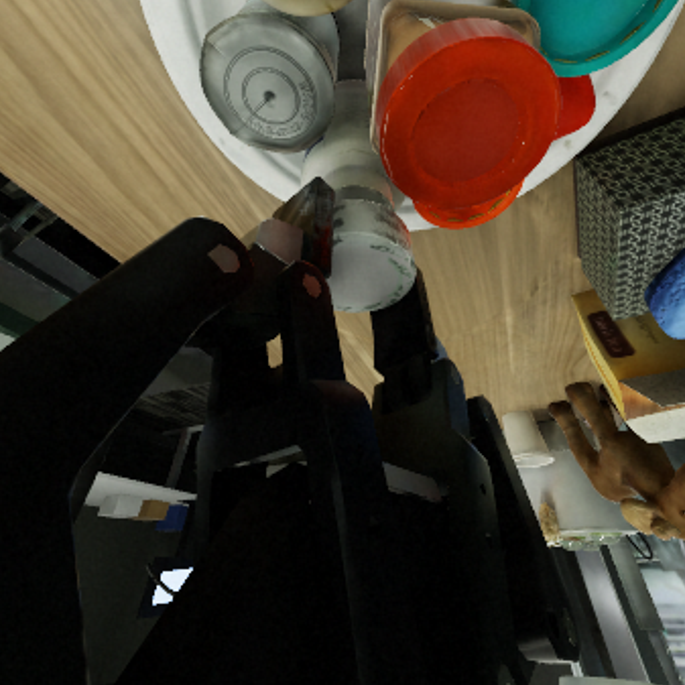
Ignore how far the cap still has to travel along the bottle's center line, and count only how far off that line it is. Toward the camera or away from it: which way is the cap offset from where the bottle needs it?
Toward
